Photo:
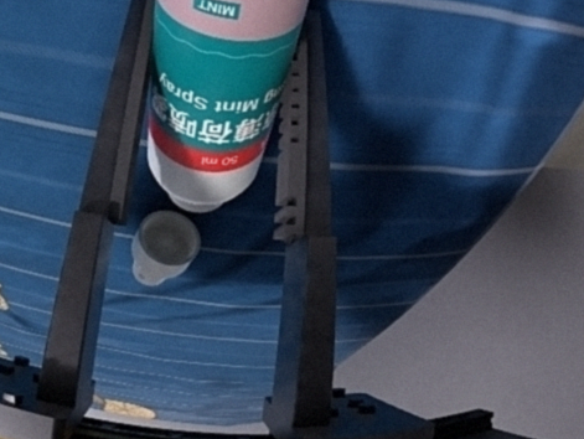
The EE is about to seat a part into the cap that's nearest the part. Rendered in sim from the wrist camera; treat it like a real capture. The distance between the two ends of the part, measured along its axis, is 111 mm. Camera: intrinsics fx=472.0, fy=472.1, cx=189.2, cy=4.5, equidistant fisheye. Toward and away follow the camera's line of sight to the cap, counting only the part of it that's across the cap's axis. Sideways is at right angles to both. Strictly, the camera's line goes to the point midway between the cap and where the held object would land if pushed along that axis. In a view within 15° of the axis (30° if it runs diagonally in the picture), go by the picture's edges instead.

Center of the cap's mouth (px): [169, 237]
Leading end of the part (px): [197, 186]
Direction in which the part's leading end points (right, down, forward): [-0.09, 0.83, 0.55]
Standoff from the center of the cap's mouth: 35 mm
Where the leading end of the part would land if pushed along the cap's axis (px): [170, 233]
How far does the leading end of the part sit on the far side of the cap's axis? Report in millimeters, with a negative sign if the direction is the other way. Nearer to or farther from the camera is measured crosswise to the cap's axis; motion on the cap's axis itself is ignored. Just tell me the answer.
1
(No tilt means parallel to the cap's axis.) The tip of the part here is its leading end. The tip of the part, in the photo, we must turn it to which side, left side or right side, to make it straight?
left
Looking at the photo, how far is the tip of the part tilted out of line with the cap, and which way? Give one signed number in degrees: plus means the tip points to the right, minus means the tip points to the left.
11°
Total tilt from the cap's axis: 12 deg
